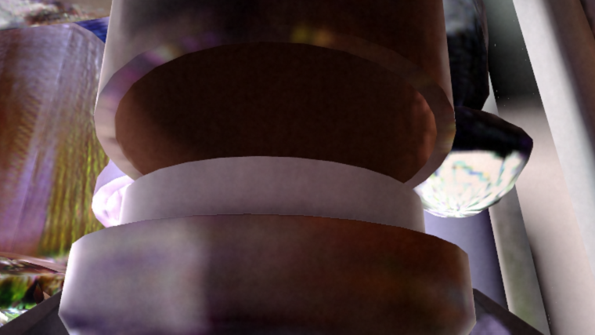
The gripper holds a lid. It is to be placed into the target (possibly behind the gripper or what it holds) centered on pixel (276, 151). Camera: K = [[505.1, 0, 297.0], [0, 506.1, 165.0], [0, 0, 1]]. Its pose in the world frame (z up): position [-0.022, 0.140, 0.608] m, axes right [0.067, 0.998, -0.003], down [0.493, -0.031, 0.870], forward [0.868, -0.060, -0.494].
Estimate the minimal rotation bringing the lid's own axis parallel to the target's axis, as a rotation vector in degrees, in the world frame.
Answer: [-1, -7, 0]
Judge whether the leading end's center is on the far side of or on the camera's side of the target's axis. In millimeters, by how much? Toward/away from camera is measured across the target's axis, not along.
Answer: Far side, 5.6 mm
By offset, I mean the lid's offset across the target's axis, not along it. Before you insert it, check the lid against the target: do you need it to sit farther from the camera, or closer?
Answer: Closer
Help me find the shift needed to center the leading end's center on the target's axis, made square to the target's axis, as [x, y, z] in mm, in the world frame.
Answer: [-5.5, 0.8, 0.0]
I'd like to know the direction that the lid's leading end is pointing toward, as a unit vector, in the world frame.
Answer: [-0.12, 0.02, -0.99]
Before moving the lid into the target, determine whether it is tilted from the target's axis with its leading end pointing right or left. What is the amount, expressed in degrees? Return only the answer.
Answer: 0 deg
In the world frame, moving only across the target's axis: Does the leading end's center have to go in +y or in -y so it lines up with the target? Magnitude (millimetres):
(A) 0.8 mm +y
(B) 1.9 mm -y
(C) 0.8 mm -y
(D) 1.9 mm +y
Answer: A
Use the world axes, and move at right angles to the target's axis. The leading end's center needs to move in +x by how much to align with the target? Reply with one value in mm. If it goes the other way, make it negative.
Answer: -5.5
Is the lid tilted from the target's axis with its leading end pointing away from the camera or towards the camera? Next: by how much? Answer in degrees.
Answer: Towards, 7 deg
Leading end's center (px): (274, 214)
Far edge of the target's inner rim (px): (275, 215)
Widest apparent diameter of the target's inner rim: 322 px
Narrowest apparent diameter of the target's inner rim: 173 px
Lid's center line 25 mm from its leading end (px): (270, 329)
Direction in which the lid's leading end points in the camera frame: [0.01, -0.92, 0.38]
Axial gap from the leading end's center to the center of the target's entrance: 13.3 mm
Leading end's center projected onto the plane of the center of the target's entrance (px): (275, 163)
